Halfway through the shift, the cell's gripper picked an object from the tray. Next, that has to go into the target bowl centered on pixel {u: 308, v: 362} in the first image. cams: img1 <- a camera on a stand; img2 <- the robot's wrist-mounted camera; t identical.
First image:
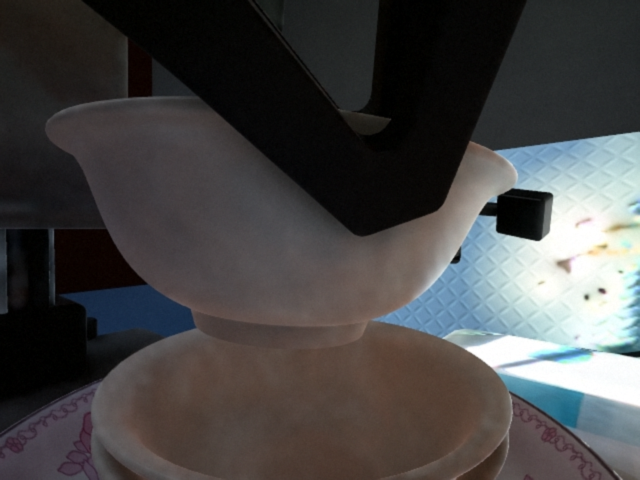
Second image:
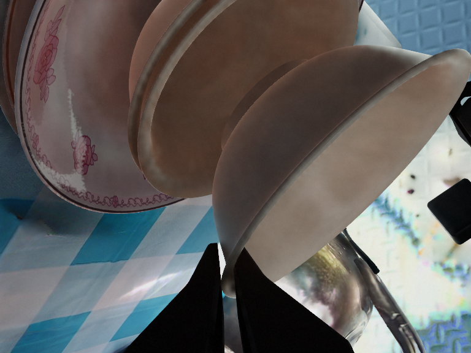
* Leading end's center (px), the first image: (281, 322)
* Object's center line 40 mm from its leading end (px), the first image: (292, 186)
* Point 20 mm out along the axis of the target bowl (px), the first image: (308, 299)
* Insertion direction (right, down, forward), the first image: [-0.01, 1.00, 0.03]
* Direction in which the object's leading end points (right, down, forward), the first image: [-0.09, 1.00, 0.01]
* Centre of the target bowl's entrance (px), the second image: (256, 97)
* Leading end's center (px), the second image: (269, 110)
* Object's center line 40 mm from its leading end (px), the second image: (343, 181)
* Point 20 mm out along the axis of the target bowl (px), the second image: (289, 126)
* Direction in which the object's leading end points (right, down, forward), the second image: [-0.63, -0.68, 0.37]
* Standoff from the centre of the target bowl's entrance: 14.7 mm
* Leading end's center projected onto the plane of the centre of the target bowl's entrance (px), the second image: (245, 89)
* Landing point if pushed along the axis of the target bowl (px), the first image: (280, 372)
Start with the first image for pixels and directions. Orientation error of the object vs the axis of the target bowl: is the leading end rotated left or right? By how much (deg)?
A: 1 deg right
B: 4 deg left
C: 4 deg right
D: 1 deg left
B
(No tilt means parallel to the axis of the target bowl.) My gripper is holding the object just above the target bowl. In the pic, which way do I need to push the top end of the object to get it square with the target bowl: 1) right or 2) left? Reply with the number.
2
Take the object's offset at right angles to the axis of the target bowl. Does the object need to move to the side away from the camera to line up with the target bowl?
Yes
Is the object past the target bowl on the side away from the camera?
No
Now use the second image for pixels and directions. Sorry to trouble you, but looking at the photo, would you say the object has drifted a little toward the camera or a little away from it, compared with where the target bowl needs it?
toward
